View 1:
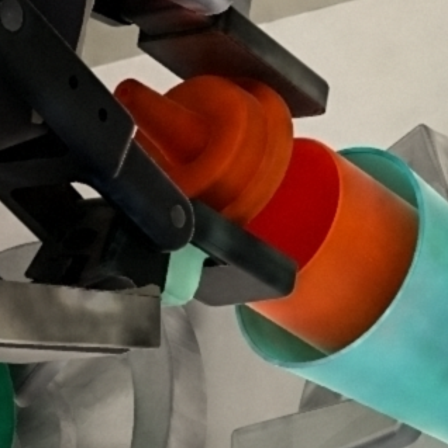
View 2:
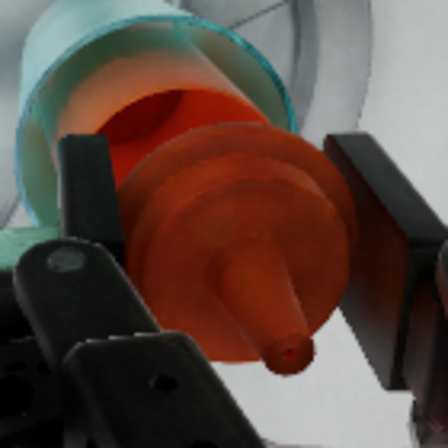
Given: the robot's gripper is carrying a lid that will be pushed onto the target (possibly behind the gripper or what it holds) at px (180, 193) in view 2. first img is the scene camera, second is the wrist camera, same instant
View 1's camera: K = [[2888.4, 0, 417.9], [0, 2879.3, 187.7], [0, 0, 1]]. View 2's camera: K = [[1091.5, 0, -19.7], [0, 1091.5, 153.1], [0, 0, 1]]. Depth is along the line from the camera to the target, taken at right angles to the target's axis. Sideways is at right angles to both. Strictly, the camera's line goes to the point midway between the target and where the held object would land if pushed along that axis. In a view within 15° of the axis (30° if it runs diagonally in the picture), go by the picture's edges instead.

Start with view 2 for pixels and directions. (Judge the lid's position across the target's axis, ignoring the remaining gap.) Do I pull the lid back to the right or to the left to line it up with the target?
left

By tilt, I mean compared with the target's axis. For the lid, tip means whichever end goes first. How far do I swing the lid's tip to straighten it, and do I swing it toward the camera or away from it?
5°, away from the camera

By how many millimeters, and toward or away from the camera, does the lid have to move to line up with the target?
2.0 mm toward the camera.
